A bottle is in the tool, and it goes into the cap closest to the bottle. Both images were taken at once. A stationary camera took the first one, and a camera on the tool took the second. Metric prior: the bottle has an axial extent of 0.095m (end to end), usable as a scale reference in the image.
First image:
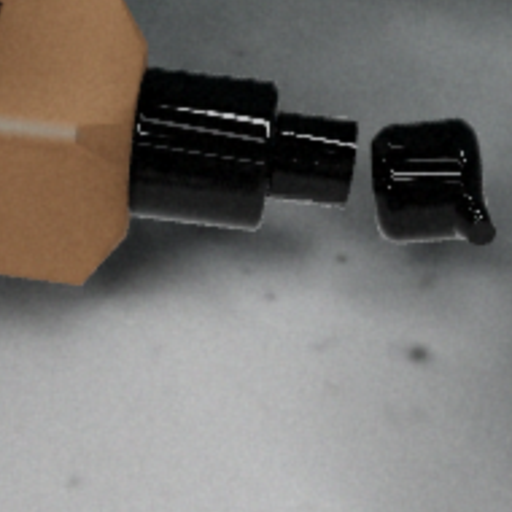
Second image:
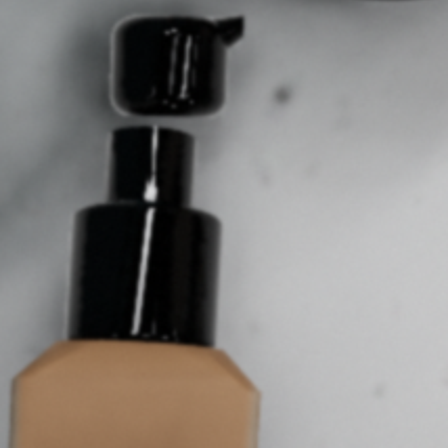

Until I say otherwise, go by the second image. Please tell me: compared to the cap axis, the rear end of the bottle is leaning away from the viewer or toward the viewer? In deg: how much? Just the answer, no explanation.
16° toward
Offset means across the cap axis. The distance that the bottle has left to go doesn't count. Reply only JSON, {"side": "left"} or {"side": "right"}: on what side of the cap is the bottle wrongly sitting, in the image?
{"side": "left"}
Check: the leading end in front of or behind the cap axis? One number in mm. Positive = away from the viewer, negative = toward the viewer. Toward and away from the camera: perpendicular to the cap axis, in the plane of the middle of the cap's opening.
-2.3
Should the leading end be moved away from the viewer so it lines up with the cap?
yes
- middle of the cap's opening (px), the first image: (375, 185)
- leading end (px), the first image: (349, 163)
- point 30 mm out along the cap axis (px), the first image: (145, 204)
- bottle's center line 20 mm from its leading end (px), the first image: (191, 145)
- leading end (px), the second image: (152, 138)
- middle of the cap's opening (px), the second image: (167, 115)
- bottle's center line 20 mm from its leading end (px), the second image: (144, 292)
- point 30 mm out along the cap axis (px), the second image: (160, 341)
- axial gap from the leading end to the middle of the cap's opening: 2.9 mm
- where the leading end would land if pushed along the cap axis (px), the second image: (153, 115)
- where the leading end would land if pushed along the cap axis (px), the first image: (373, 161)
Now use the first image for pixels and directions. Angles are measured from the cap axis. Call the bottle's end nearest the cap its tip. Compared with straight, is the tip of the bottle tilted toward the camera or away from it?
The tip is tilted 11° away from the camera.
